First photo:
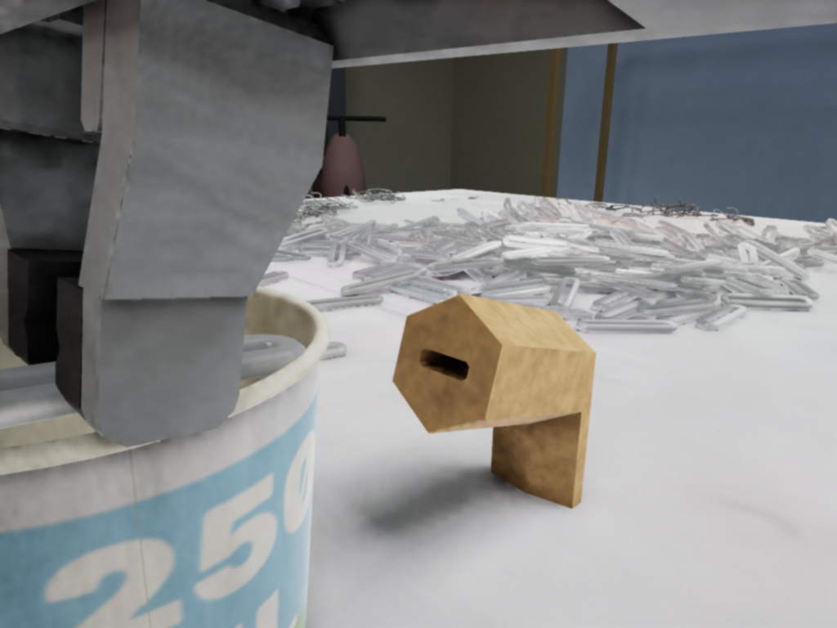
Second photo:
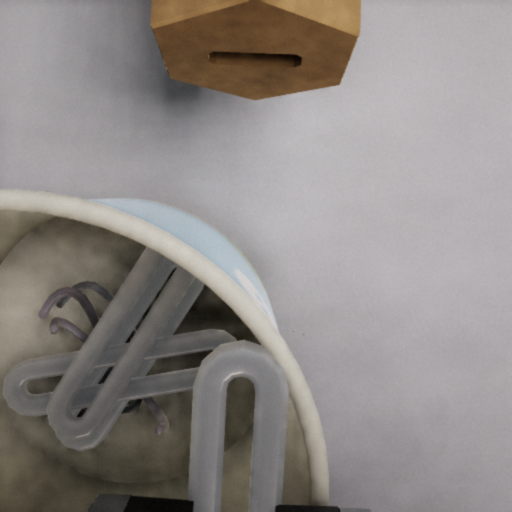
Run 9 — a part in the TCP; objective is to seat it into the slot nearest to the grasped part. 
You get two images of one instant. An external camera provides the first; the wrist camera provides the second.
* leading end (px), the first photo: x=298, y=347
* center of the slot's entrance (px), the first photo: x=443, y=364
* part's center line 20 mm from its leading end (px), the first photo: x=194, y=365
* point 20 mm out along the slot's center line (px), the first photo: x=386, y=361
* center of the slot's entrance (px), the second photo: x=255, y=59
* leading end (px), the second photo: x=243, y=341
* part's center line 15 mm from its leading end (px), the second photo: x=238, y=439
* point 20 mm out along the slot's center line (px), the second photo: x=250, y=183
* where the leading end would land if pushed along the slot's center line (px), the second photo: x=254, y=53
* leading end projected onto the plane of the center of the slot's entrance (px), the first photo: x=445, y=356
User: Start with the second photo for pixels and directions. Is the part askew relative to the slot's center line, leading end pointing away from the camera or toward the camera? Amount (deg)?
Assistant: 11.2 degrees toward
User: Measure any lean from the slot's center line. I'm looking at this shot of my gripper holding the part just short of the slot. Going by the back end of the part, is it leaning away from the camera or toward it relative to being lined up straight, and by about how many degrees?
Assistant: Away from the camera, 11.2°
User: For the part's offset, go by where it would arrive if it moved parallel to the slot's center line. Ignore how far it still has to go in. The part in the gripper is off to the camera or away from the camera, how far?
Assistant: To the camera, 2.0 mm.
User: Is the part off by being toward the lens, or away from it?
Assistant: Toward the lens, 2.0 mm.
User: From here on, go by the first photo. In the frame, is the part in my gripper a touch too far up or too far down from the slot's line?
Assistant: up
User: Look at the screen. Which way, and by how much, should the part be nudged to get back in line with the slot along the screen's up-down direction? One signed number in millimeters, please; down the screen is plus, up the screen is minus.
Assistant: +2.0 mm
